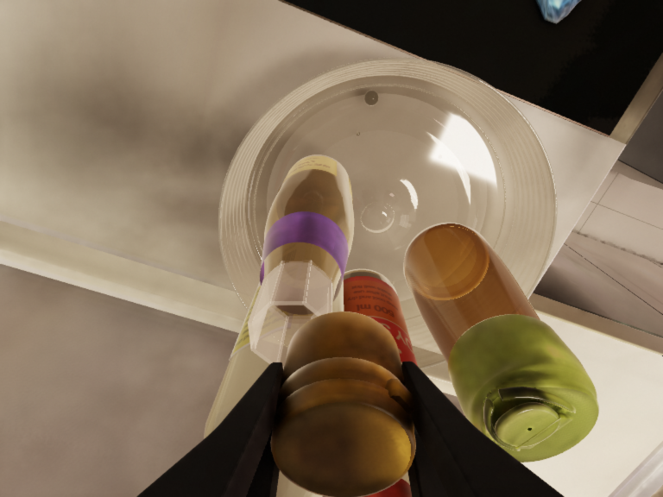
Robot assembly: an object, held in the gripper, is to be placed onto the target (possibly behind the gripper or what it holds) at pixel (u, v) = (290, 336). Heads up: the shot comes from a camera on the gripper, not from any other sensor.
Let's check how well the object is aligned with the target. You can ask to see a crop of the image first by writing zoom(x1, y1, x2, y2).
zoom(180, 207, 470, 497)
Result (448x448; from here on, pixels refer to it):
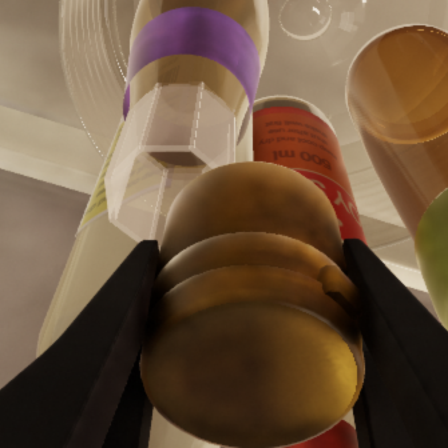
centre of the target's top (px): (169, 200)
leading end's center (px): (251, 231)
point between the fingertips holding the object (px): (250, 265)
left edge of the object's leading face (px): (165, 224)
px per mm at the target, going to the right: 4.8
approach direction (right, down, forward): [0.02, -0.40, 0.92]
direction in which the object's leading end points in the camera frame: [0.03, -0.41, 0.91]
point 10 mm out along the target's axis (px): (163, 231)
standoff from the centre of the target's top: 7.9 mm
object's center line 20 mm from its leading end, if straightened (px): (252, 310)
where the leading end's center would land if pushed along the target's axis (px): (251, 207)
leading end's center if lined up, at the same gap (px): (165, 224)
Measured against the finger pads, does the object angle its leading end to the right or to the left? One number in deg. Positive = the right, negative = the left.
1
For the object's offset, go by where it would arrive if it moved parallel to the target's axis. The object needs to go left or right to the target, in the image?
Left
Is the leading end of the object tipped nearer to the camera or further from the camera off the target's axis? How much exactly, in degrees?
0 degrees
